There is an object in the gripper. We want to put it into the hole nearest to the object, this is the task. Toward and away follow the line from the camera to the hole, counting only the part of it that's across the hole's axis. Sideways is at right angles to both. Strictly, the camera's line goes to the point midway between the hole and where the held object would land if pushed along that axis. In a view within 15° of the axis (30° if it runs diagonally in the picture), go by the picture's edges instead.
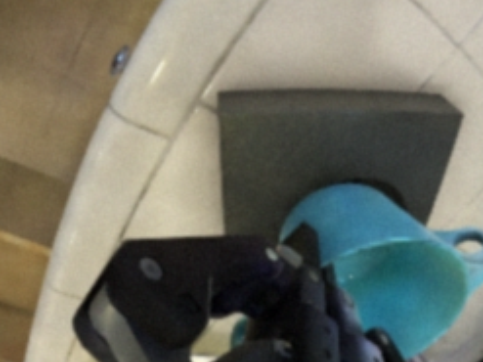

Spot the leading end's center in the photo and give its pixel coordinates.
x=338, y=232

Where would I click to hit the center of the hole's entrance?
x=350, y=229

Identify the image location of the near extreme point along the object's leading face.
x=318, y=188

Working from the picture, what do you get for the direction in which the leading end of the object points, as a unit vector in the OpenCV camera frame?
[-0.19, -0.65, 0.73]

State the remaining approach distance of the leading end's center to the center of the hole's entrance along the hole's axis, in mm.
14 mm

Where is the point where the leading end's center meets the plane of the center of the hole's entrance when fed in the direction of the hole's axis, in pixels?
x=331, y=215

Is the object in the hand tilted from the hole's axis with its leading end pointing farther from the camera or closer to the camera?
Farther

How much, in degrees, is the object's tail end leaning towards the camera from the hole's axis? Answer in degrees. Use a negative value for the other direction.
+3

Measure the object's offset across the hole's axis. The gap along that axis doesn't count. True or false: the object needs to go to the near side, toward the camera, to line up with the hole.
False
